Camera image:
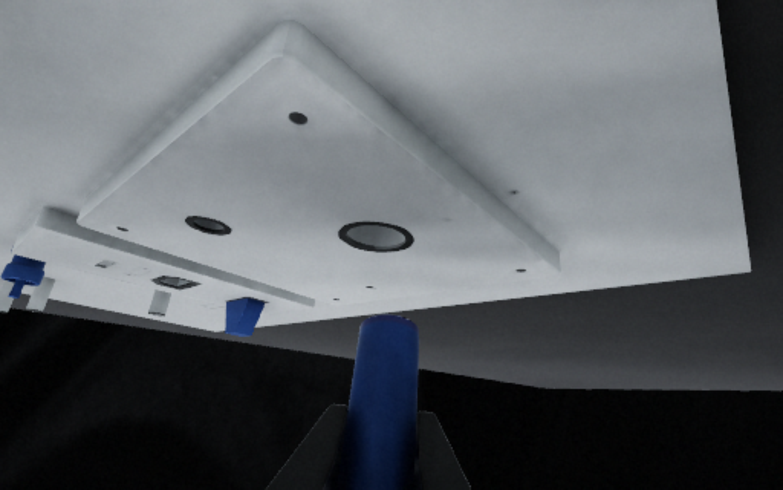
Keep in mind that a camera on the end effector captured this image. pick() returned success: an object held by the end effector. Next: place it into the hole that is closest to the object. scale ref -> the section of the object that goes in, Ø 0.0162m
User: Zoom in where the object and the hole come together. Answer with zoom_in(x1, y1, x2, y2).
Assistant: zoom_in(170, 40, 620, 490)
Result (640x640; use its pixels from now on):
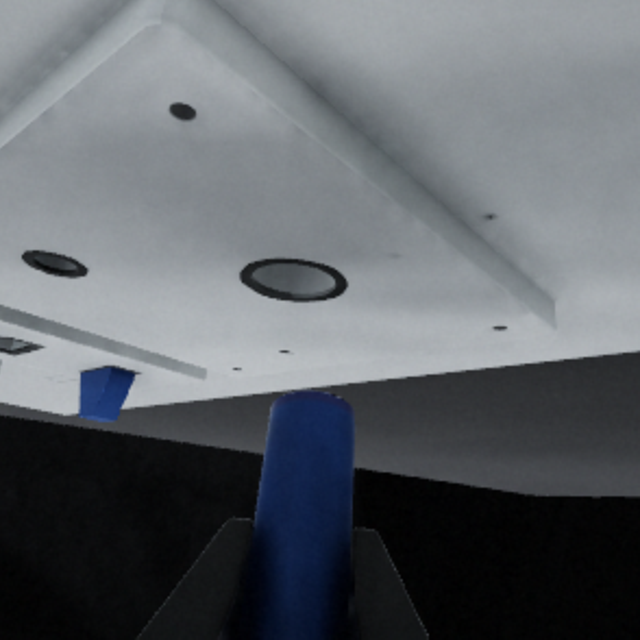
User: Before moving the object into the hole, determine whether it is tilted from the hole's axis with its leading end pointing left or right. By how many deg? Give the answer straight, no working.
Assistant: 1° right
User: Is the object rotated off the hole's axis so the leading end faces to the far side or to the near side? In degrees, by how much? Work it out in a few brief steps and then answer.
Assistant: If it were straight, the object would be seen about 80° from end-on
It's seen about 61° from end-on
Its back end leans 80 - 61 = 19° to the near side, so its leading end points to the far side
Answer: 19° to the far side
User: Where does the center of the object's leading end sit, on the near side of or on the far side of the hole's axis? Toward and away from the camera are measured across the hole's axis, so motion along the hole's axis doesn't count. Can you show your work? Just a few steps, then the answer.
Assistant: Leading end at (313, 411), hole at (293, 281)
Gap along the axis ≈ 25.1 mm
Pushed straight in, it lands at (323, 289)
Its miss has a component of 5.2 px to the far side
Scale that way ≈ 1.86 px/mm
Offset = 5.2 / 1.86 = 2.8 mm
Answer: Far side
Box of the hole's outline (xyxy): [251, 263, 336, 297]
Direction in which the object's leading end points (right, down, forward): [0.08, -0.75, 0.66]
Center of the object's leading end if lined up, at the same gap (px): (280, 405)
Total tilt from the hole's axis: 19°
